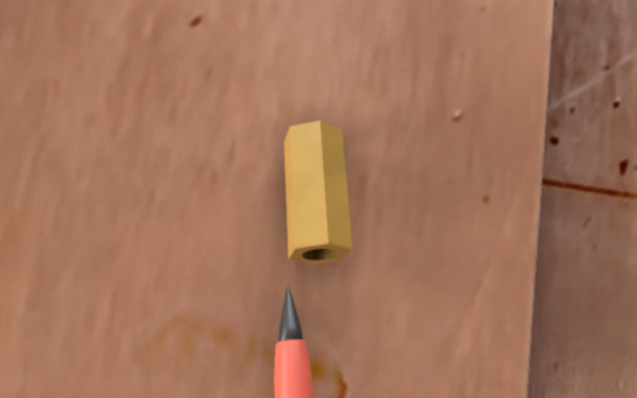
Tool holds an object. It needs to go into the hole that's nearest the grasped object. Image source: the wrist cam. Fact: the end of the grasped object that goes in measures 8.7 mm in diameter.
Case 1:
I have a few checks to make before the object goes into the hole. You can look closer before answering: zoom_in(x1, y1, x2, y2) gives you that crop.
zoom_in(160, 168, 390, 398)
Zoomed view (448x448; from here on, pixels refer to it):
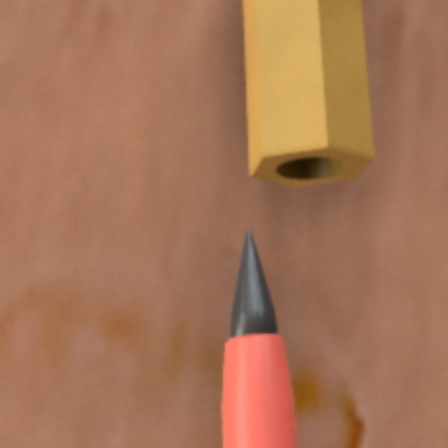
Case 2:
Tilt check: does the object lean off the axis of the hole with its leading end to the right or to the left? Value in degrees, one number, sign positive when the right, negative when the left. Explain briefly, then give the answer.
Leading end at (248, 231)
20 mm back along its center line: (257, 391)
If it were straight, that would be at (254, 392)
The difference has a component of 3.3 px to the right
At about 8.19 px/mm, that's 3.3 / 8.19 = 0.4 mm
Its tail end leans asin(0.4 / 20) = 1° that way, so its leading end points to the left
Answer: -1
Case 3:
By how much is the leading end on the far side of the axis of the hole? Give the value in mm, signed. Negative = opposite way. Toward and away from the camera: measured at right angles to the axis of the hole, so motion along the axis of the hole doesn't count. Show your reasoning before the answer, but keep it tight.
Leading end at (248, 231), hole at (311, 168)
Gap along the axis ≈ 9.4 mm
Pushed straight in, it lands at (246, 162)
Its miss has a component of 9.2 px nearer to the camera
Scale that way ≈ 2.31 px/mm
Offset = 9.2 / 2.31 = 4.0 mm
Answer: -4.0
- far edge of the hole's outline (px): (310, 179)
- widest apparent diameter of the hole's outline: 71 px
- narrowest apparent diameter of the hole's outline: 22 px
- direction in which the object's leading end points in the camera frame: [-0.08, -0.92, 0.39]
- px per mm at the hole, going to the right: 7.3
